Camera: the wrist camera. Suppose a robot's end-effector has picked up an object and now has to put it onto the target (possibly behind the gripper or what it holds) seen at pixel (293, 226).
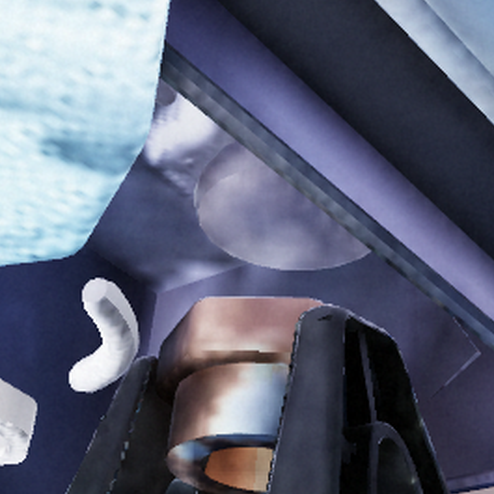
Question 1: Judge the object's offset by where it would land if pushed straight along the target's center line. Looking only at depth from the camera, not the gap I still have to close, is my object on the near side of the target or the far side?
It's on the near side.
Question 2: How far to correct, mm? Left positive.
-2.2 mm
